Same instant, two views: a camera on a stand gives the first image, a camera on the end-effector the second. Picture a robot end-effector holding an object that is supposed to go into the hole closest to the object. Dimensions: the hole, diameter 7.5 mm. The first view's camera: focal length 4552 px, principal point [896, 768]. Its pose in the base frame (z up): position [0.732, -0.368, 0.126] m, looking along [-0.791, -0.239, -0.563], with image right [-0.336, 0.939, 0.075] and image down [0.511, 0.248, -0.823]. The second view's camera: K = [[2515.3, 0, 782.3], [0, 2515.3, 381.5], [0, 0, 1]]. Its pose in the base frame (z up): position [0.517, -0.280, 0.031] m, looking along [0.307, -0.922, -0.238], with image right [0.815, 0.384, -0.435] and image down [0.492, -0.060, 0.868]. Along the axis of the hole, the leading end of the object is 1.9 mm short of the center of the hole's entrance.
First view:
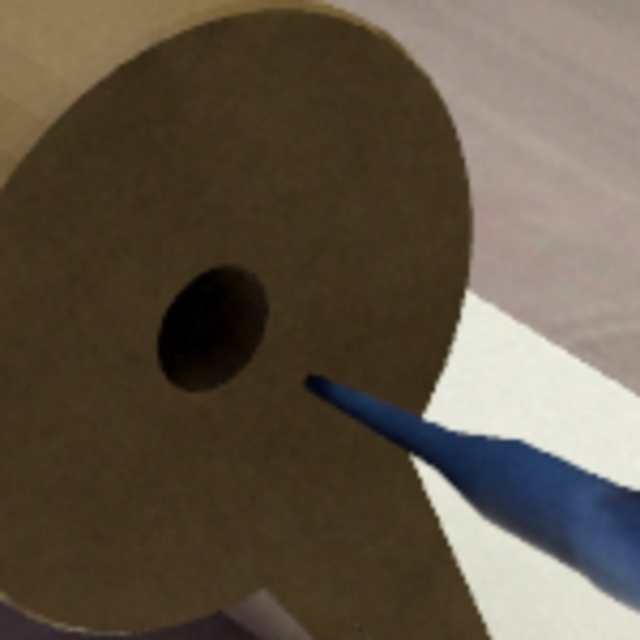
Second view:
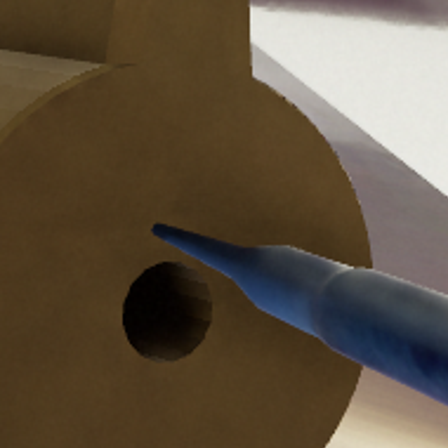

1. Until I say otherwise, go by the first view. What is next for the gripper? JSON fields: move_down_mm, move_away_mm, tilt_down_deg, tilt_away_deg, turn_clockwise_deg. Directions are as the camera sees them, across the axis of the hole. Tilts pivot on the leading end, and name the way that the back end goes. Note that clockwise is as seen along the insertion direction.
{"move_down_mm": 0.4, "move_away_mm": -6.8, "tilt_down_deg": 4, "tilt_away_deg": 4, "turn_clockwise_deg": 0}
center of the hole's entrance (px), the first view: [213, 329]
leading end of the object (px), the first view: [310, 382]
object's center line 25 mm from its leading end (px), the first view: [607, 532]
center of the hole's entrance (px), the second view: [168, 312]
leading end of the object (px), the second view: [157, 229]
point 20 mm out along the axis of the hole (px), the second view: [323, 353]
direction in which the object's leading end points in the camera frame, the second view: [-0.66, -0.24, 0.71]
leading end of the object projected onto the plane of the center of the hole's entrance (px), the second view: [144, 226]
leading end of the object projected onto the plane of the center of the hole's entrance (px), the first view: [289, 368]

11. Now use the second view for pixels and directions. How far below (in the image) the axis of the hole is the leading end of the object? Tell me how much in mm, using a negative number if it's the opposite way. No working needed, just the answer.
-5.7

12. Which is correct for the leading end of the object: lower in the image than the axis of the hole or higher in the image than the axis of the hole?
higher

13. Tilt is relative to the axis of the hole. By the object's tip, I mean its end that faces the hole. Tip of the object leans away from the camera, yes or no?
Yes
